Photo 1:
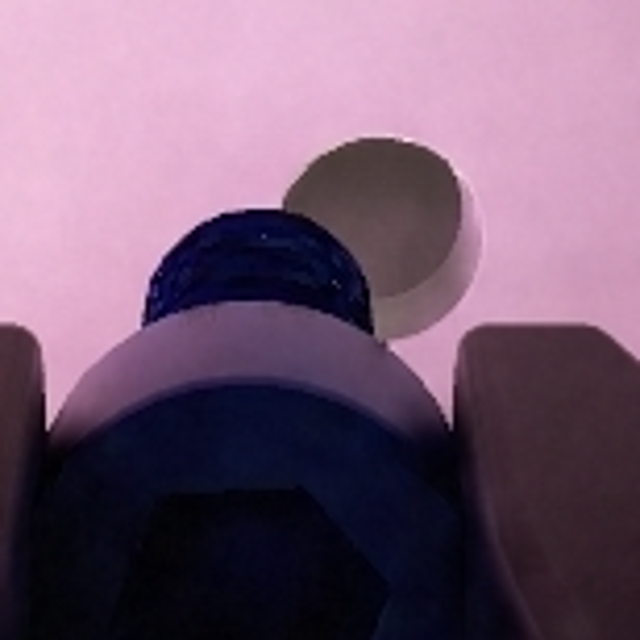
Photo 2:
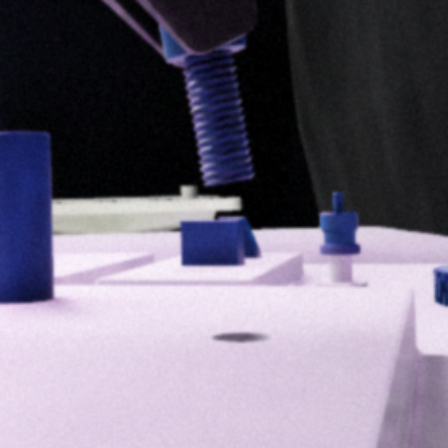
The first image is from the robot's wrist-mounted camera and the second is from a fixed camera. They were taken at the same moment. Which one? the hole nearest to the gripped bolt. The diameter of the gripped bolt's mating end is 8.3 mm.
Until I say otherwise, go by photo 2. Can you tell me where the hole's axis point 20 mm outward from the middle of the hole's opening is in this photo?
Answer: (238, 204)
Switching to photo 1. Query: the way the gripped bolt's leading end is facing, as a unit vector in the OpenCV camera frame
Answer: [-0.04, -0.22, 0.97]
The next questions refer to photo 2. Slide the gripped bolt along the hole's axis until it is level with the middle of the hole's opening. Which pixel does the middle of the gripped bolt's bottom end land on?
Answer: (234, 332)
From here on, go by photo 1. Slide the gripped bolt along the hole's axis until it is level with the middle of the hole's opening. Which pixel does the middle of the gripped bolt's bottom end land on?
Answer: (267, 244)
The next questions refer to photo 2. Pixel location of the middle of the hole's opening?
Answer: (242, 336)
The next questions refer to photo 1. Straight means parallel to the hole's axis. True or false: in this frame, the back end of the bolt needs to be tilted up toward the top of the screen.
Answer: True
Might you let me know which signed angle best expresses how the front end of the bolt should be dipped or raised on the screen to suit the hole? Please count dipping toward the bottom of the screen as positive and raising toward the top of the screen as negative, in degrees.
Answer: +8.1°
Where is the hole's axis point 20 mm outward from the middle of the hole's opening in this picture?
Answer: (393, 295)
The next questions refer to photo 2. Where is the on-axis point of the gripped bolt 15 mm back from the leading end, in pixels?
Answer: (213, 88)
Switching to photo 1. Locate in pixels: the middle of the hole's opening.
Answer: (379, 238)
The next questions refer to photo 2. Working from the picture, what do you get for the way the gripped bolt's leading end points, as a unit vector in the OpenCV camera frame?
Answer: [0.17, 0.99, -0.02]
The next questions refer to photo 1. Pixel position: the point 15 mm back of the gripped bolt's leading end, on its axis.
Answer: (249, 444)
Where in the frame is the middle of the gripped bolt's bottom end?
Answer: (259, 314)
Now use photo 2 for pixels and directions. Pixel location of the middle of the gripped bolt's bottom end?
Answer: (229, 181)
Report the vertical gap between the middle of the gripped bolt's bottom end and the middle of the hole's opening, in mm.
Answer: 23.5
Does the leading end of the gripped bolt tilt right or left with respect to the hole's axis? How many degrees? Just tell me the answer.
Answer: 8.0° right
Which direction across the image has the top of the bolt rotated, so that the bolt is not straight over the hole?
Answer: Left
